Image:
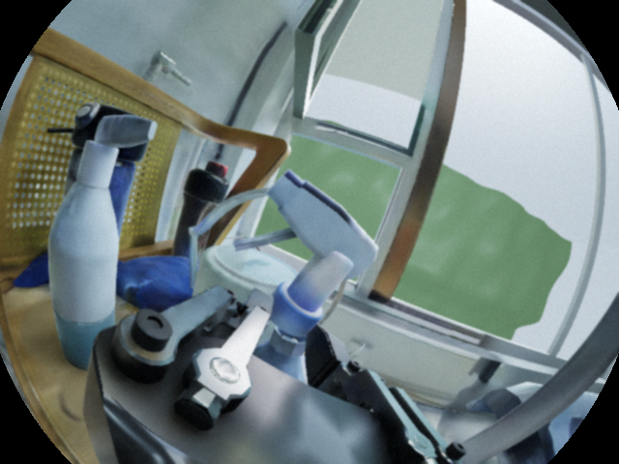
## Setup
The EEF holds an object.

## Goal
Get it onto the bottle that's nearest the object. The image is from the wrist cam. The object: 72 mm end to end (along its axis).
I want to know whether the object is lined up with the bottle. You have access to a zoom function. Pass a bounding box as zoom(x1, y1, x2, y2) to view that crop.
zoom(150, 120, 430, 400)
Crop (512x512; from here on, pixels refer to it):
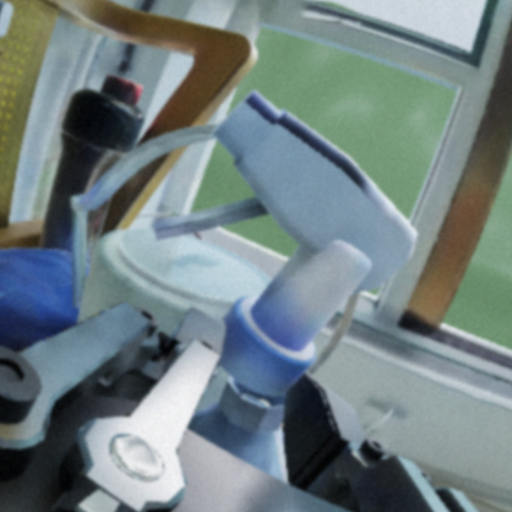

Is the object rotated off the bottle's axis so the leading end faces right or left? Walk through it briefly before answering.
Leading end at (250, 359)
50 mm back along its center line: (343, 246)
If it were straight, that would be at (305, 223)
The difference has a component of 43.9 px right
At about 3.27 px/mm, that's 43.9 / 3.27 = 13.4 mm
Its upper end leans asin(13.4 / 50) = 16° that way, so its leading end points left
So: Left

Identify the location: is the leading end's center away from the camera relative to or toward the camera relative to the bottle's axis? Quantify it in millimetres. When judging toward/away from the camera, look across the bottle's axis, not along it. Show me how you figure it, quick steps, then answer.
Leading end at (250, 359), bottle at (261, 387)
Gap along the axis ≈ 17.0 mm
Pushed straight on, it lands at (235, 398)
Its miss has a component of 19.4 px toward the camera
Scale that way ≈ 1.41 px/mm
Offset = 19.4 / 1.41 = 13.8 mm
So: Toward, 13.8 mm

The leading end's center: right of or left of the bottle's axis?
Left

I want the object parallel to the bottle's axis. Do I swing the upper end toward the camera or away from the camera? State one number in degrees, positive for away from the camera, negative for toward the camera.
+2

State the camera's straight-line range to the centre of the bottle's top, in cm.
16.5 cm

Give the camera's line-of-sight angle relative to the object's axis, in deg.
61°

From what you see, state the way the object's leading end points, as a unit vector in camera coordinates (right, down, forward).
[-0.59, 0.79, 0.16]
